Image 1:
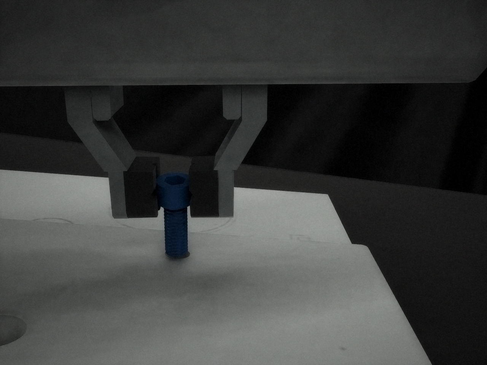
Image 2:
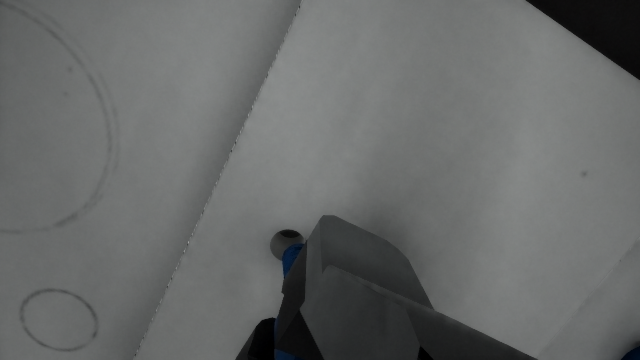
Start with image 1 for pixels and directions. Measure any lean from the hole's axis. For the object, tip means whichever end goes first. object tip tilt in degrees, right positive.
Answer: 4

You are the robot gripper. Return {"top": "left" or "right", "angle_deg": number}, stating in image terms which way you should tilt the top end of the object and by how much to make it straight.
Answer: {"top": "right", "angle_deg": 4}

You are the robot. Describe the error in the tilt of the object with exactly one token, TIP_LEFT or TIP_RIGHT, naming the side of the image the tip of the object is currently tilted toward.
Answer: TIP_RIGHT

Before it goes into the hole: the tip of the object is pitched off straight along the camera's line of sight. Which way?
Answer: Away from the lens

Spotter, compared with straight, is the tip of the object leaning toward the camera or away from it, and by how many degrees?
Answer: Away from the camera, 9°

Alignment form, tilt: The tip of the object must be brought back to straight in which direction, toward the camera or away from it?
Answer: The tip must be brought back 9° toward the camera.

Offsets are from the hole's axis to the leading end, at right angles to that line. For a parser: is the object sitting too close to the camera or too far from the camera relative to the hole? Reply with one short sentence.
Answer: It is too close to the camera.

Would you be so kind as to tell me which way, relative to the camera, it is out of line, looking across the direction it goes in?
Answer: Toward the camera

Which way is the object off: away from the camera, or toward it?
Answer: toward
